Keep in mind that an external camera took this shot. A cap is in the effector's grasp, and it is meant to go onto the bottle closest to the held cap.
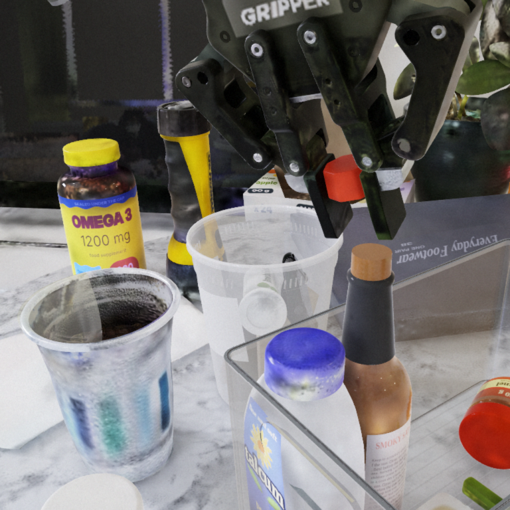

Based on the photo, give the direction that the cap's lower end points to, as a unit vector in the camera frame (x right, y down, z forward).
[0.30, 0.85, 0.43]

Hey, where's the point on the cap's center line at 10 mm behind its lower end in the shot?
(349, 170)

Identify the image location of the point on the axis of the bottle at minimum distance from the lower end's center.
(375, 186)

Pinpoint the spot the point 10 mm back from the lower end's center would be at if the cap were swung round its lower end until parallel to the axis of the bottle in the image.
(354, 169)

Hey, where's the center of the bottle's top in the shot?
(371, 251)

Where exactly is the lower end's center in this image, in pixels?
(354, 190)

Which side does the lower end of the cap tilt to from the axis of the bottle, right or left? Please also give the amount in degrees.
15° right

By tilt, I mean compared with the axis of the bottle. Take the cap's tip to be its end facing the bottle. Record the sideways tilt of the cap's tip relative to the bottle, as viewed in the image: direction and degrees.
Right, 15°

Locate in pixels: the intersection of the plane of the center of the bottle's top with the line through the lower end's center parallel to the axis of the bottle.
(351, 256)

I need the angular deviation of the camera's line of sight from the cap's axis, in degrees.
67

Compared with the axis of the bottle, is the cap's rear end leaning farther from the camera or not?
no

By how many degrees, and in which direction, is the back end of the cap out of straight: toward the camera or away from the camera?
4°, toward the camera

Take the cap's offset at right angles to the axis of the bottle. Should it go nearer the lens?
No

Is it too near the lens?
Yes

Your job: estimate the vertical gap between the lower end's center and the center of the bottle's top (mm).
34.6
